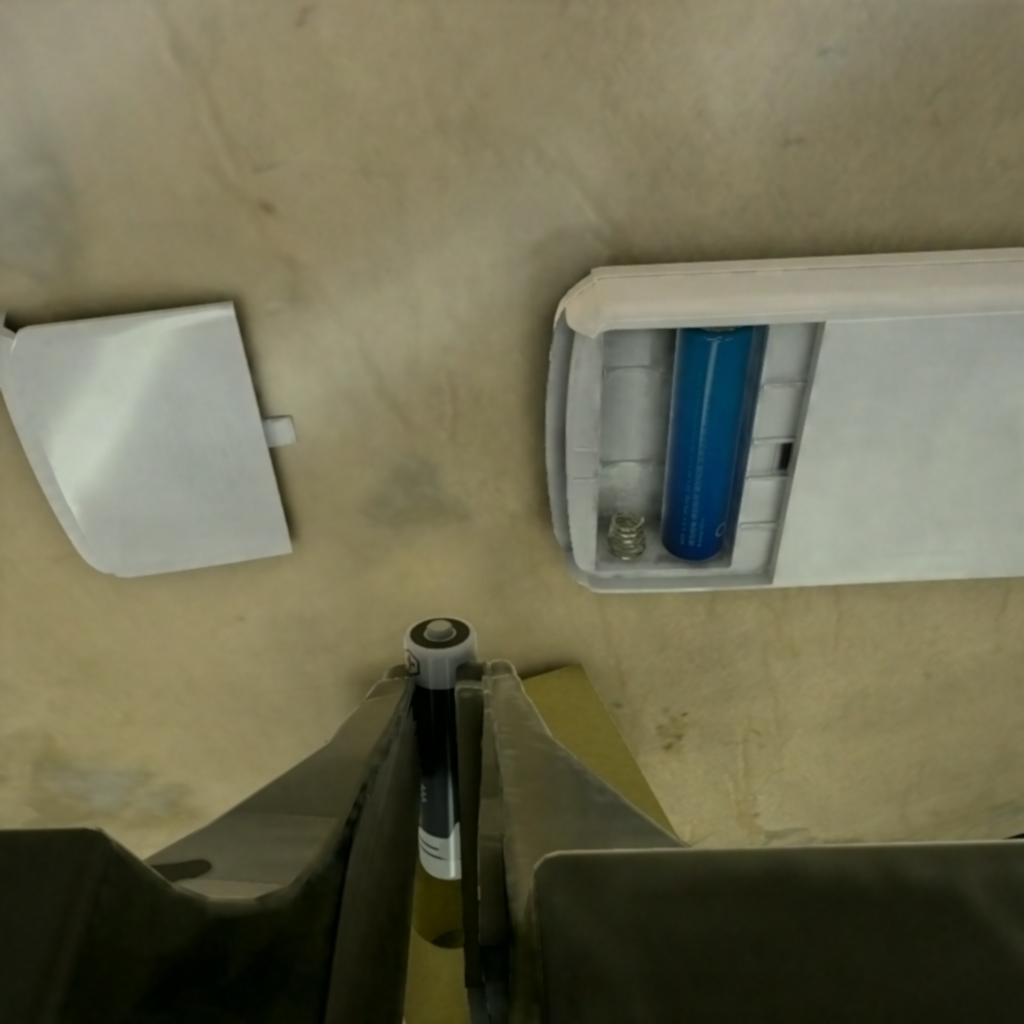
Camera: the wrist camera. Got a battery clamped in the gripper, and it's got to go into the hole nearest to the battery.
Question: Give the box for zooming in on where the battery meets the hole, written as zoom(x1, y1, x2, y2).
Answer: zoom(240, 604, 660, 1024)
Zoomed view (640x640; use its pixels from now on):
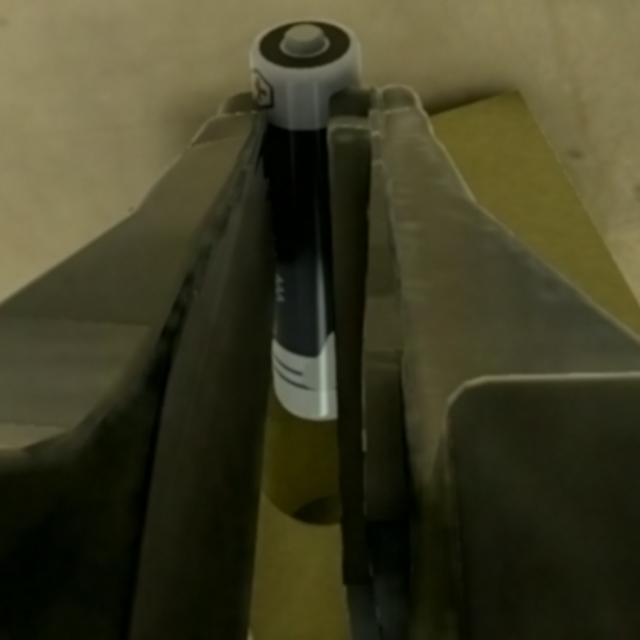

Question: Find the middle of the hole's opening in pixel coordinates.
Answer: (327, 452)

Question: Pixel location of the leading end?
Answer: (324, 386)

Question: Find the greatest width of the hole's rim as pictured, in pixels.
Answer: 148 px

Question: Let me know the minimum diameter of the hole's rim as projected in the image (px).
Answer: 139 px

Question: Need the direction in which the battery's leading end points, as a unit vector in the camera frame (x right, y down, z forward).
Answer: [0.02, 0.91, 0.41]

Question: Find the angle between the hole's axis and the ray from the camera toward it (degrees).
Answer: 27°

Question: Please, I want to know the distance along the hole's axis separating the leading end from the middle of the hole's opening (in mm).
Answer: 5.2 mm

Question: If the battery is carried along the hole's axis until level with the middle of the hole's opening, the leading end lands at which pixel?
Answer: (326, 411)

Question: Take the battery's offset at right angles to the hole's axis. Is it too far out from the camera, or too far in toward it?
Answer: Too far out from the camera, 4.6 mm.

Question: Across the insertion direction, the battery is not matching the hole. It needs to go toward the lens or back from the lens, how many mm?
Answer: Toward the lens, 4.6 mm.

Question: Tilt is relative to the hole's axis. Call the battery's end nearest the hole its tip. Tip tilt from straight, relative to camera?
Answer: 17° toward the camera.

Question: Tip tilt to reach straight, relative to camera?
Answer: 17° away from the camera.
